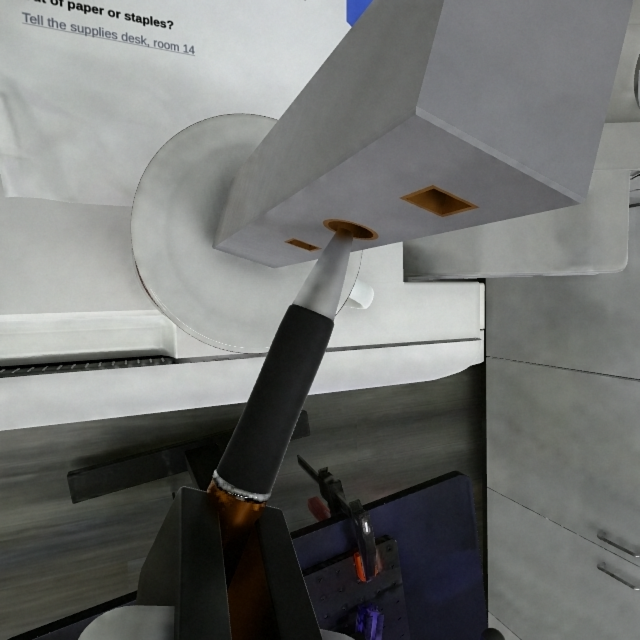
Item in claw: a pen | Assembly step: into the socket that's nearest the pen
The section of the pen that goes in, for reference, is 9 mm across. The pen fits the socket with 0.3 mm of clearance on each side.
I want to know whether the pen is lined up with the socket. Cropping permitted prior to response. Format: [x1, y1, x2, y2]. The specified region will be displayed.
[290, 190, 490, 390]
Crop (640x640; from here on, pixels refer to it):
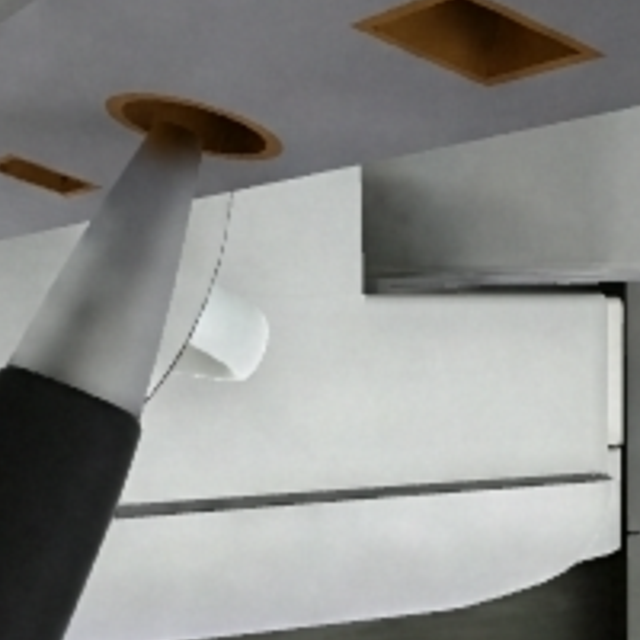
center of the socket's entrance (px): (193, 128)
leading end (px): (179, 133)
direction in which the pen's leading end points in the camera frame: [0.38, -0.92, 0.06]
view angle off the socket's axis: 75°
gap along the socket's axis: 0.05 cm
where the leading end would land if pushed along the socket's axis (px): (181, 126)
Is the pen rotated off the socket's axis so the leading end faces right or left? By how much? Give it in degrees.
right, 7°
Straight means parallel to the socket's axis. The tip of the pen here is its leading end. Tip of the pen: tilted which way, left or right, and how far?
7° to the right
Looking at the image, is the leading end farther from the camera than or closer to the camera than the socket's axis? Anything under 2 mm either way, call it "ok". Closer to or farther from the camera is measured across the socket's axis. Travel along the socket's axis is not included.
ok
